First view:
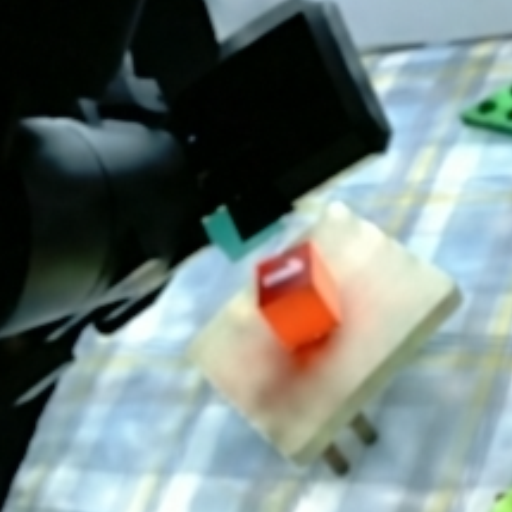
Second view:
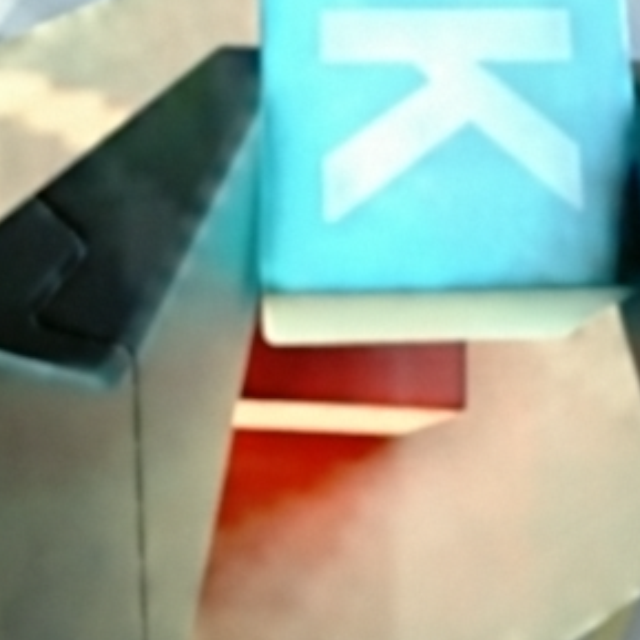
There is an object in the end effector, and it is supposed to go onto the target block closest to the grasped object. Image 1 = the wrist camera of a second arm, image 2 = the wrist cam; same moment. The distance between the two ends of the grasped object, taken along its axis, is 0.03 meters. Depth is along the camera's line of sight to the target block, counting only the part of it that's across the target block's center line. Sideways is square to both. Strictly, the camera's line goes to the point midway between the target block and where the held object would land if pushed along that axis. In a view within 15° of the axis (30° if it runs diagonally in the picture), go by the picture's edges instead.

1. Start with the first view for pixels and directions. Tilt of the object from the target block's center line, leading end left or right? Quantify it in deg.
Right, 9°

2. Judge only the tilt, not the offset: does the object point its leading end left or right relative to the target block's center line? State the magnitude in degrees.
Right, 9°

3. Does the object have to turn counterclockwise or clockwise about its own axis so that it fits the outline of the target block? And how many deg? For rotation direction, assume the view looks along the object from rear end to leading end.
Clockwise, 3°

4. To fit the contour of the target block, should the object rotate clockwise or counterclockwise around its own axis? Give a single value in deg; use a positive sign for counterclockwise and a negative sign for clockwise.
-3

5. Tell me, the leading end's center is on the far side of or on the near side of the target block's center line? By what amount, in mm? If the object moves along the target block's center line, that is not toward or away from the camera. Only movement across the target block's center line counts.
Far side, 3 mm

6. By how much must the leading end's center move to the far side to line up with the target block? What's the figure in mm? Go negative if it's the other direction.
-3

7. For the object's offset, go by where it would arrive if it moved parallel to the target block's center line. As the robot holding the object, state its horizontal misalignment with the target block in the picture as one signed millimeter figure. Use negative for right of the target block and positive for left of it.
-2 mm
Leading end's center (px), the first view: (257, 224)
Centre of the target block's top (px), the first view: (283, 273)
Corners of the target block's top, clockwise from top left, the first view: (254, 263), (310, 237), (313, 282), (255, 309)
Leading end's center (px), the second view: (412, 191)
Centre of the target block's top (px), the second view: (347, 277)
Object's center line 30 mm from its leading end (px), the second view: (448, 101)
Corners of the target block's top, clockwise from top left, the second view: (227, 145), (469, 165), (471, 413), (212, 402)
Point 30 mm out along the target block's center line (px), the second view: (410, 218)
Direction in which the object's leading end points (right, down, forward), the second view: [-0.06, 0.31, 0.95]
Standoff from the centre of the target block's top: 27 mm
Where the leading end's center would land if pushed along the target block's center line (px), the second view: (355, 249)
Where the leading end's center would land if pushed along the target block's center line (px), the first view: (284, 267)

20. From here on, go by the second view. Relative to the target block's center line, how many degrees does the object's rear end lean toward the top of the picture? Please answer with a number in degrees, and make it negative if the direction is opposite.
-1

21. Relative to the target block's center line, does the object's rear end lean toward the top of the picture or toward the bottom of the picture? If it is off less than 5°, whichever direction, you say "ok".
ok
